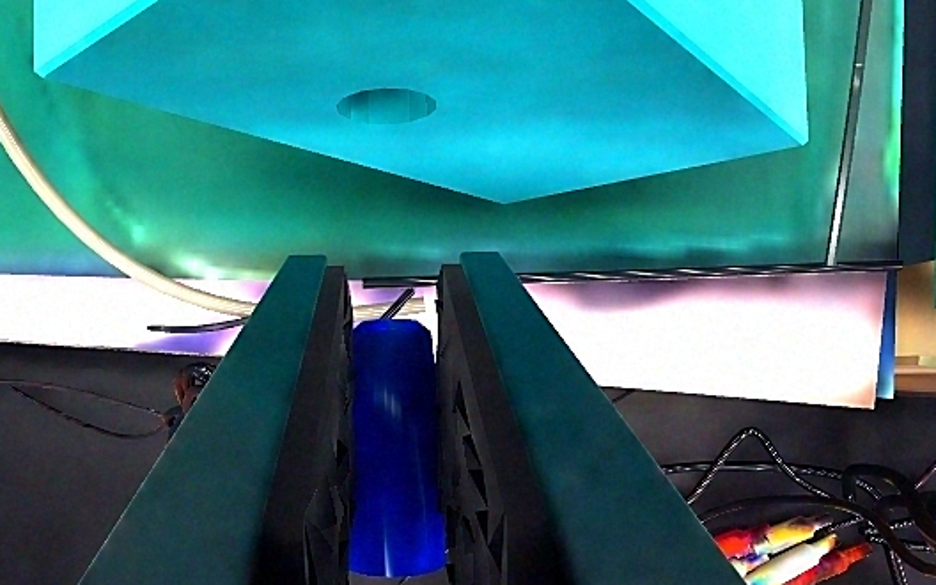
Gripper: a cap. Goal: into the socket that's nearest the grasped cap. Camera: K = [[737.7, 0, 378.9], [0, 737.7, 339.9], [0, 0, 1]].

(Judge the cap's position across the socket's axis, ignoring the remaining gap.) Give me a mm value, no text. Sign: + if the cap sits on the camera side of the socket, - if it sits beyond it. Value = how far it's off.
7.3
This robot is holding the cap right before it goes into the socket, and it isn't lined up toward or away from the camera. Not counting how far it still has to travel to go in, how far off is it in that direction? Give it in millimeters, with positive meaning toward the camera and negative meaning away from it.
+7.3 mm
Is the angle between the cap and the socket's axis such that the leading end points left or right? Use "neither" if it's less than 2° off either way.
neither
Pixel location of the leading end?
(390, 320)
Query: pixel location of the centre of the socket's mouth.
(386, 107)
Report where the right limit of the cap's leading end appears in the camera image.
(432, 319)
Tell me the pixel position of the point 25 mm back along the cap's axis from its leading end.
(394, 550)
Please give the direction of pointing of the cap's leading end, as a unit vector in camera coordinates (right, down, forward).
[-0.02, -1.00, 0.02]
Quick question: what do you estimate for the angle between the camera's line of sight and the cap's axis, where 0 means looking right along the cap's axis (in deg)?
87°
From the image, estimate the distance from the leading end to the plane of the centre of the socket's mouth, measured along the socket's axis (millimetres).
26.2 mm
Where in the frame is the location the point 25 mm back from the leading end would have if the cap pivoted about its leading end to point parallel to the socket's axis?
(394, 552)
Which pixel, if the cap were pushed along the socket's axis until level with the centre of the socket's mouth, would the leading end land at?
(385, 84)
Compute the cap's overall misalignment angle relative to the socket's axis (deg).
1°
